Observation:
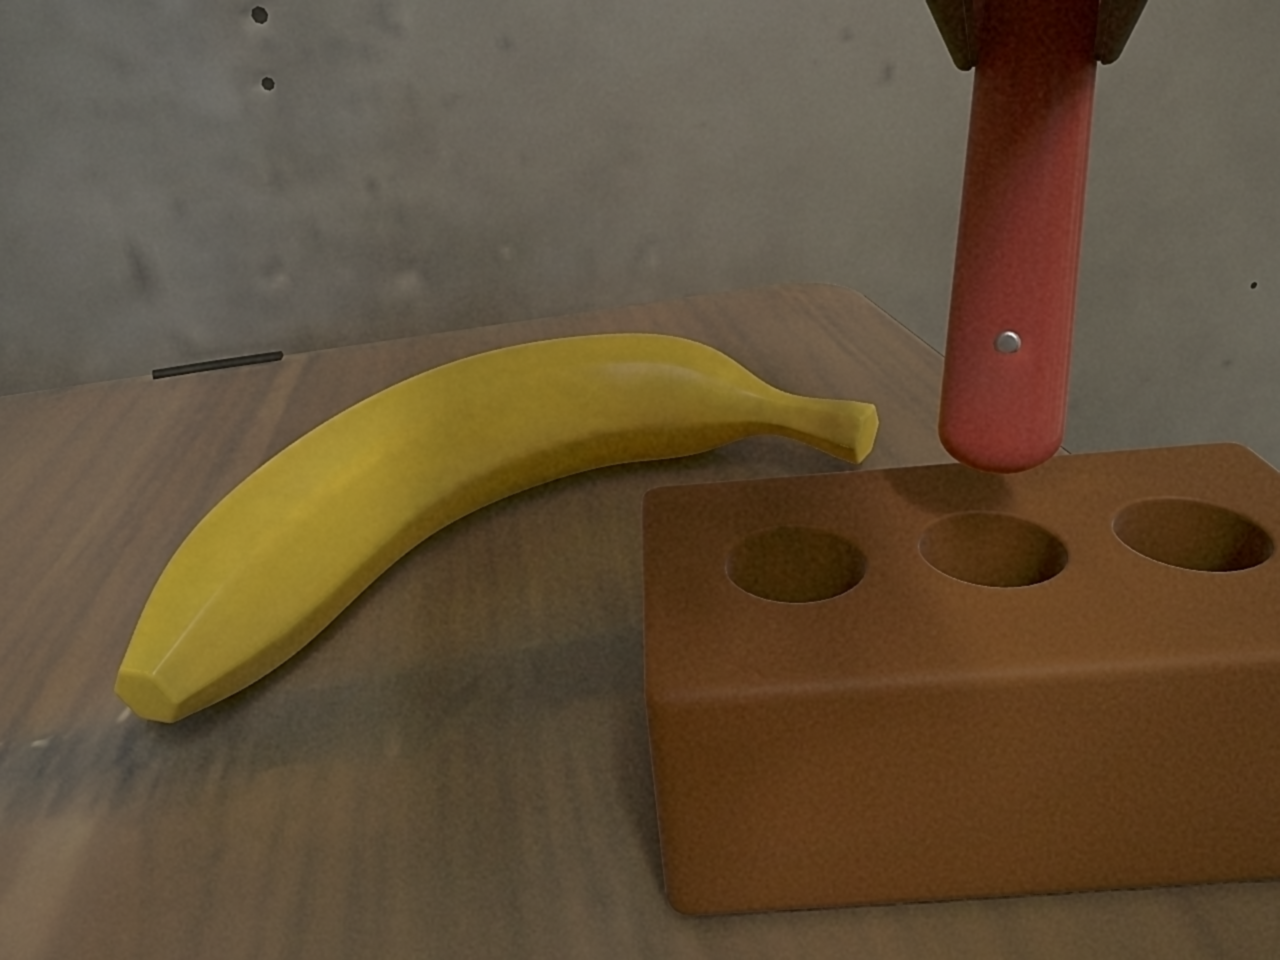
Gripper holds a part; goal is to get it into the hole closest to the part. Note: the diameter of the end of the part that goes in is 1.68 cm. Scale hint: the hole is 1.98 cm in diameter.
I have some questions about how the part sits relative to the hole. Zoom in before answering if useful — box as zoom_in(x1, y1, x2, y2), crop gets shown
zoom_in(560, 130, 1280, 850)
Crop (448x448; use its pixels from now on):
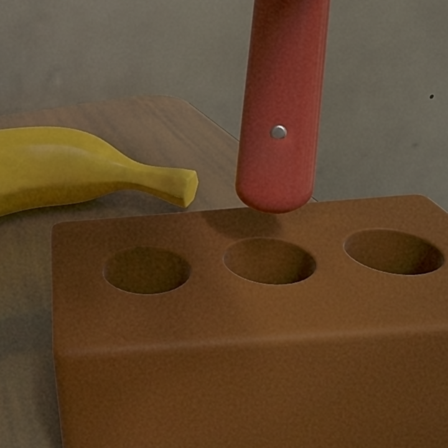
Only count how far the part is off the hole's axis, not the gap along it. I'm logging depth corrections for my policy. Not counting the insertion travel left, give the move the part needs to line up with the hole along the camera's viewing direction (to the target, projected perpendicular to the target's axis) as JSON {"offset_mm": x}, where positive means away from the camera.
{"offset_mm": -4.7}
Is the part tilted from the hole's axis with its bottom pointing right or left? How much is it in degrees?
left, 1 degree
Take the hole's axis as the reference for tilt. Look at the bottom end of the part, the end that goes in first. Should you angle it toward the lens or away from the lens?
away
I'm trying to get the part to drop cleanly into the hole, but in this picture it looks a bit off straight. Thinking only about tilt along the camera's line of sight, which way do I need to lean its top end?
Toward the camera
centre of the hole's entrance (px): (268, 259)
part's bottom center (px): (270, 212)
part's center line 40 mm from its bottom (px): (288, 30)
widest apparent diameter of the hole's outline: 93 px
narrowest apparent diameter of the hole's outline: 46 px
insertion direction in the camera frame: [0.10, 0.88, 0.46]
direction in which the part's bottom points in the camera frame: [-0.03, 0.98, 0.17]
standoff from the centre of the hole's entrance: 9.7 mm
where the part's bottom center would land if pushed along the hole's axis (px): (267, 249)
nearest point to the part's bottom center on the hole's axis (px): (271, 222)
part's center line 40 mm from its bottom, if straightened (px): (285, 32)
